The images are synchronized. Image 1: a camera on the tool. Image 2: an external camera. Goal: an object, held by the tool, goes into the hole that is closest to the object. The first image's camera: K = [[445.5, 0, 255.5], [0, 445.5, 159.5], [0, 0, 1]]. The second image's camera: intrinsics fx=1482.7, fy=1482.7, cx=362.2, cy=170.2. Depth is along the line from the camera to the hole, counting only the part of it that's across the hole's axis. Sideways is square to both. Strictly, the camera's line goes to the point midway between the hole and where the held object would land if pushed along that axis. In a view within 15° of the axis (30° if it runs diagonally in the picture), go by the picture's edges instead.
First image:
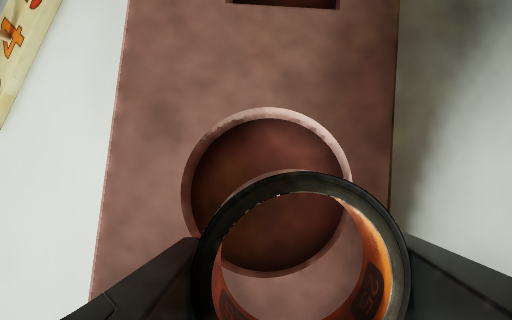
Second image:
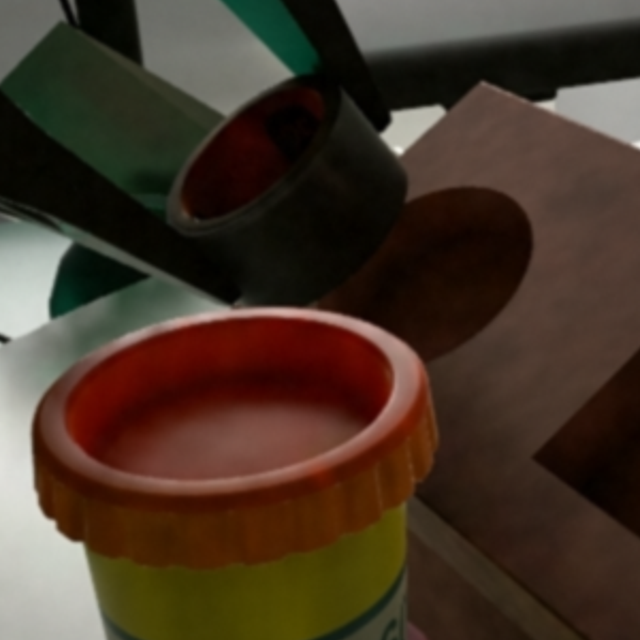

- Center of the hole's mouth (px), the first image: [265, 190]
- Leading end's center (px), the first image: [291, 255]
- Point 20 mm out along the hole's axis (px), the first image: [263, 185]
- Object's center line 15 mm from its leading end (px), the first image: [298, 269]
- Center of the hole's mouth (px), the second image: [421, 274]
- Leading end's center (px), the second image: [321, 233]
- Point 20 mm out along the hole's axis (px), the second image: [379, 210]
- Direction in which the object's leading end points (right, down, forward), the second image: [0.57, 0.67, 0.47]
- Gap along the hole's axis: 13.4 mm
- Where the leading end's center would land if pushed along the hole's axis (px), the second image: [349, 273]
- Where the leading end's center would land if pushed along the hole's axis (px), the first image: [290, 252]
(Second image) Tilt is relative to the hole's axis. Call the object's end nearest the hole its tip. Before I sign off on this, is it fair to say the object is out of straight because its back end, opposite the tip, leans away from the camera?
Yes
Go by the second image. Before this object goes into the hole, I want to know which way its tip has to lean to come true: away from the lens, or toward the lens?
Away from the lens
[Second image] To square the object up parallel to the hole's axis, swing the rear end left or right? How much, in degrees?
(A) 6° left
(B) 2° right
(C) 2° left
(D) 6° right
D
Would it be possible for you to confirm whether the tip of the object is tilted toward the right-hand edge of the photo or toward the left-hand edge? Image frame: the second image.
It is tilted toward the right-hand edge.
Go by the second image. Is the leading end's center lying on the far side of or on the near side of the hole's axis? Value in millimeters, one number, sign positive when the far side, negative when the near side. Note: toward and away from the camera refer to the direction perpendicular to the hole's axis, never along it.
14.7
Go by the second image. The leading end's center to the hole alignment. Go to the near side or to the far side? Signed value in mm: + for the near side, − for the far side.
14.7
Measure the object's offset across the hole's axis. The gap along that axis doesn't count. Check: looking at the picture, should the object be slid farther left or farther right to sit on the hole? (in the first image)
Farther left
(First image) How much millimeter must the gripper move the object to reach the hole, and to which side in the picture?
7.3 mm to the left
